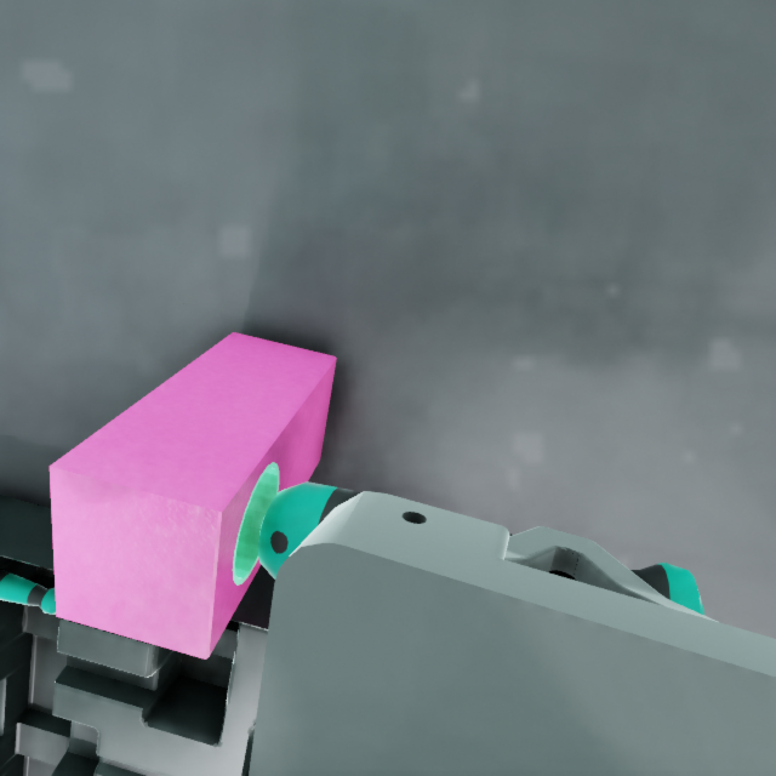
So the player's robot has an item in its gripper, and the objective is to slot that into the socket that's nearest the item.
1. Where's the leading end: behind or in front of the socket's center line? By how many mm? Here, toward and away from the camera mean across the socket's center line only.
2.5 mm behind
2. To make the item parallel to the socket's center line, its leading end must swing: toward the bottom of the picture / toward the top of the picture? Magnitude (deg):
0.8° up
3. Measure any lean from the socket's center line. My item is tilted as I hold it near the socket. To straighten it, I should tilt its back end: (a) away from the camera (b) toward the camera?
a
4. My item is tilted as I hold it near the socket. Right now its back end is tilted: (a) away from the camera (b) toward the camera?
b
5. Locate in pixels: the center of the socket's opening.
(257, 522)
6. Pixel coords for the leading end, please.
(267, 525)
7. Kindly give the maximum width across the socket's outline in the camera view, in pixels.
116
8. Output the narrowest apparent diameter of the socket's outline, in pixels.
26
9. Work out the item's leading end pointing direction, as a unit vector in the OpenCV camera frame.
[-0.97, -0.19, 0.18]
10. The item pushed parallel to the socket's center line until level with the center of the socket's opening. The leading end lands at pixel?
(259, 523)
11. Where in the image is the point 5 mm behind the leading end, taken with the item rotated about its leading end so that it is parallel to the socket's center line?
(285, 530)
